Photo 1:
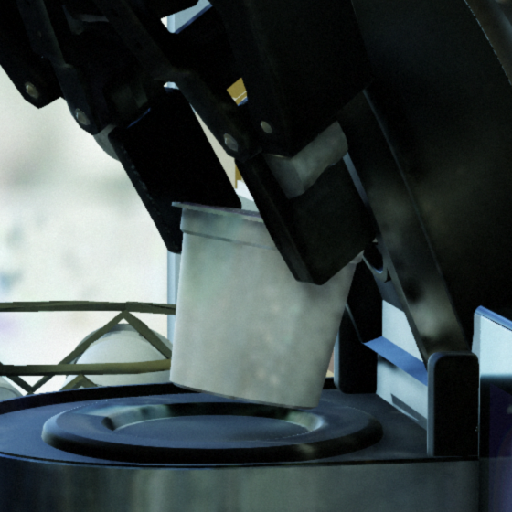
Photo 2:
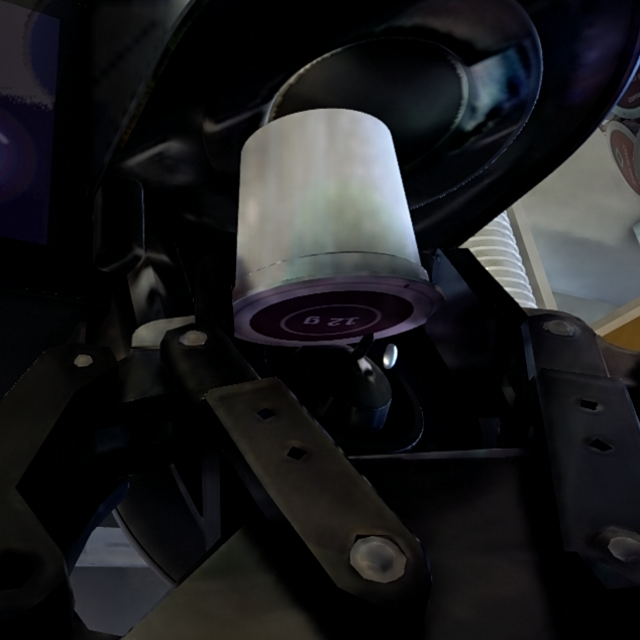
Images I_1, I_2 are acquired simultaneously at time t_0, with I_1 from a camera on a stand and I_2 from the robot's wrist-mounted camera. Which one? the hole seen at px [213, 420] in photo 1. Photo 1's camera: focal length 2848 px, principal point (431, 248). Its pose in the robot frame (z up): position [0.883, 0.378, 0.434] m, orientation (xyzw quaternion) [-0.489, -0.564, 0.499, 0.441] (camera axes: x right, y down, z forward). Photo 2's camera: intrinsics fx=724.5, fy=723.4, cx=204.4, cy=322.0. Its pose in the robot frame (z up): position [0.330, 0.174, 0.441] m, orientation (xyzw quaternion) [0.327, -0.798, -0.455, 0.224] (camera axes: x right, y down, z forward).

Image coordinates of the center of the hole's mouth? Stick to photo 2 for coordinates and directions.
(368, 126)
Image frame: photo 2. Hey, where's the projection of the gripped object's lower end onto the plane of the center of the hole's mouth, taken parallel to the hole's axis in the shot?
(310, 124)
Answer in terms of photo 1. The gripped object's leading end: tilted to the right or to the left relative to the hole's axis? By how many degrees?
left, 10°
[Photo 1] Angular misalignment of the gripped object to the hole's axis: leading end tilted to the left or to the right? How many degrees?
left, 10°
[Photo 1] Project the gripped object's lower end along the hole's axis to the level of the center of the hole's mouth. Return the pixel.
(243, 429)
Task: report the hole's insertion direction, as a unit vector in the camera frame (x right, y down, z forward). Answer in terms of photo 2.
[-0.06, -0.87, 0.49]
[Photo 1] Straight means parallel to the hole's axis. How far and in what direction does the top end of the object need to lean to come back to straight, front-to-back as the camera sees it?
6° toward the camera
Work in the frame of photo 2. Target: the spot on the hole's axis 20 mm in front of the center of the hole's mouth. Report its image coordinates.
(382, 187)
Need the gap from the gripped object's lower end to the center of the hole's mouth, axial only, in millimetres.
8.3 mm
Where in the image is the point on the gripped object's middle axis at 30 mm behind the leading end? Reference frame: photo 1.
(265, 275)
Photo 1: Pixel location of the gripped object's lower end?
(243, 396)
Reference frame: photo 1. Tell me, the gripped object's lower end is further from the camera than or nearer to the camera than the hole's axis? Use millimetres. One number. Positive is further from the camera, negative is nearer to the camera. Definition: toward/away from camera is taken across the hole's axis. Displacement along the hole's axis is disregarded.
-13.3
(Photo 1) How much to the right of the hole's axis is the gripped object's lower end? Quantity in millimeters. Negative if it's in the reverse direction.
7.3
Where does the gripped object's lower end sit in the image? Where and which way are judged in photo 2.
(314, 149)
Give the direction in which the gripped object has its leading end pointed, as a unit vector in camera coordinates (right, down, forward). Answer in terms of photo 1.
[-0.18, 0.98, 0.01]
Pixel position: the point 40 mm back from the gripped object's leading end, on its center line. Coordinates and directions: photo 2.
(329, 300)
